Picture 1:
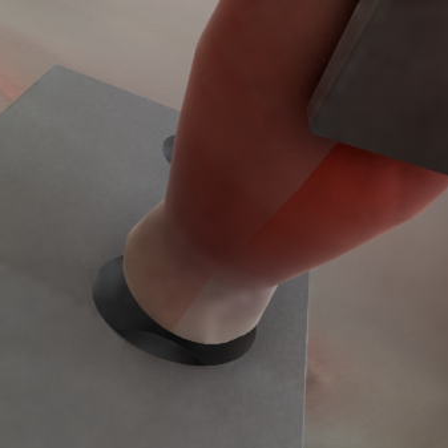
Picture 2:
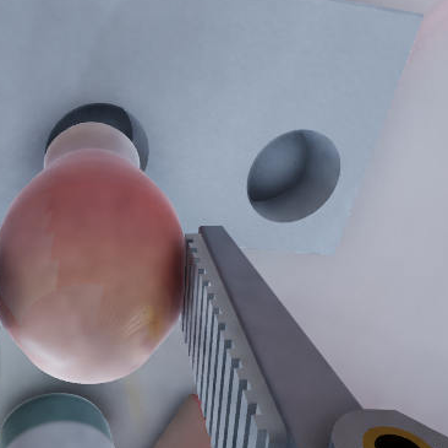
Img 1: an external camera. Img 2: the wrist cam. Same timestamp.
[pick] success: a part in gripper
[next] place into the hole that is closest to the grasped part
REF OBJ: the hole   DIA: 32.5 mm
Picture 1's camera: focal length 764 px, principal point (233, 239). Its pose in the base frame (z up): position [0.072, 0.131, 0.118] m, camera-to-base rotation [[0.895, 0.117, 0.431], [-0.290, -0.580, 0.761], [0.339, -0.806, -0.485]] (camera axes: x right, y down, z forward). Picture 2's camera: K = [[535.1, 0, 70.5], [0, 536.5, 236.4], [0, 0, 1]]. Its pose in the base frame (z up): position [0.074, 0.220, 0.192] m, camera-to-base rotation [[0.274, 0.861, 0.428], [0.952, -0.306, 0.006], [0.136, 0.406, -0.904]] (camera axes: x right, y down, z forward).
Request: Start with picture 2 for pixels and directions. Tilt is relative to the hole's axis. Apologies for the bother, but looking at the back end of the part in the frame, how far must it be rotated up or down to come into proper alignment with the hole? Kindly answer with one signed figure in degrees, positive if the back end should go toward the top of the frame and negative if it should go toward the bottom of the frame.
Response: +10°
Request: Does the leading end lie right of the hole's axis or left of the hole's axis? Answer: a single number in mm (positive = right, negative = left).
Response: -3.1
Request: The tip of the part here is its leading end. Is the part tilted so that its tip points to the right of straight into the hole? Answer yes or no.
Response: yes
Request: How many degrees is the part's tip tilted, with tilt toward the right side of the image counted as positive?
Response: 10°
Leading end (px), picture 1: (188, 283)
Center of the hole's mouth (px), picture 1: (176, 304)
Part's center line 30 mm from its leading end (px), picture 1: (278, 167)
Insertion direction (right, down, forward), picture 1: [-0.34, 0.81, 0.49]
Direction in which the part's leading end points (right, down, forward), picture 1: [-0.50, 0.64, 0.58]
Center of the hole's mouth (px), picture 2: (97, 155)
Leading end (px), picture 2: (91, 163)
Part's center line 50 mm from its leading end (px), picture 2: (90, 268)
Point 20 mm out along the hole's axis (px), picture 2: (110, 175)
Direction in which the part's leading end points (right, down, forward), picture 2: [0.04, -0.57, 0.82]
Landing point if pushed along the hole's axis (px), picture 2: (87, 156)
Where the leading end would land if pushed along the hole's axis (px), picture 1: (176, 314)
